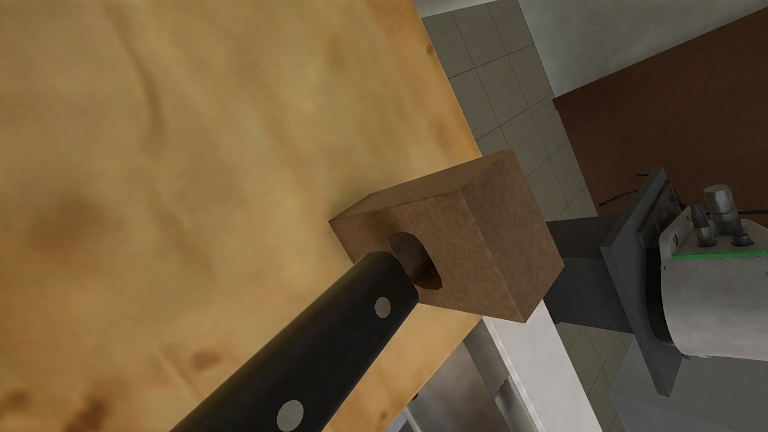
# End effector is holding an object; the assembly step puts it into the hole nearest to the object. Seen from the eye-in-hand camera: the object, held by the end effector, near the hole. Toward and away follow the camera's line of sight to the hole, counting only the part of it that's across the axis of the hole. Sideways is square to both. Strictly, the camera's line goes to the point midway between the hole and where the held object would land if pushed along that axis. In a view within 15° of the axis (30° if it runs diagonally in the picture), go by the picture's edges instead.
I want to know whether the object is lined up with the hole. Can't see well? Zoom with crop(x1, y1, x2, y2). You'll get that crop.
crop(170, 102, 500, 432)
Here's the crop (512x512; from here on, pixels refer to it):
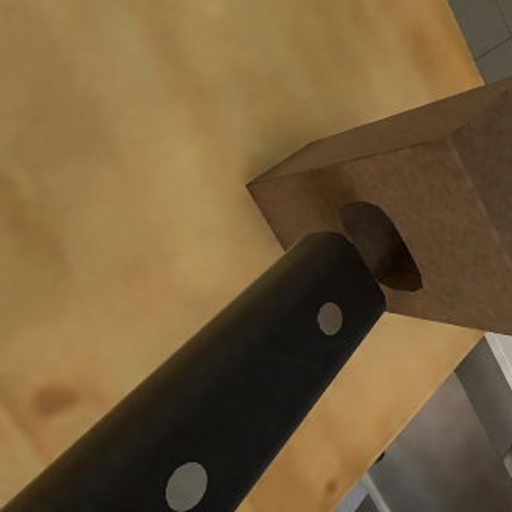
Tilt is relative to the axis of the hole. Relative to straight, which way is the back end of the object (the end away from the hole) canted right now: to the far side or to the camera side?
Camera side
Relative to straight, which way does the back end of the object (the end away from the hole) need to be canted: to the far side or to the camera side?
Far side
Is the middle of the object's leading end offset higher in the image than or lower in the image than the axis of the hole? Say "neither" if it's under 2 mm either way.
neither
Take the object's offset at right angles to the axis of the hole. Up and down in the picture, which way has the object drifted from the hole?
Up
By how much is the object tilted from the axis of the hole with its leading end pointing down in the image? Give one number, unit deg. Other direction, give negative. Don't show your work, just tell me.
-5
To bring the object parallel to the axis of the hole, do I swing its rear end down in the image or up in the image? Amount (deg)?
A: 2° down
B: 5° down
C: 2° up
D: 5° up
D
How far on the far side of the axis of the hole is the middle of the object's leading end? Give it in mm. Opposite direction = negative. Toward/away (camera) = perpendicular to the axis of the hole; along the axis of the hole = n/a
1.9
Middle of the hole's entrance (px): [379, 247]
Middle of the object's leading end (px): [341, 273]
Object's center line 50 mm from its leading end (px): [196, 435]
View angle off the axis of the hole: 60°
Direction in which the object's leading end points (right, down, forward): [0.55, -0.47, 0.69]
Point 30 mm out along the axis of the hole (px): [296, 321]
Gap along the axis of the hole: 12.2 mm
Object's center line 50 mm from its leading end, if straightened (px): [173, 422]
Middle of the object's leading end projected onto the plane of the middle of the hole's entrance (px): [373, 245]
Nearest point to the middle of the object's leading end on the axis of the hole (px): [348, 275]
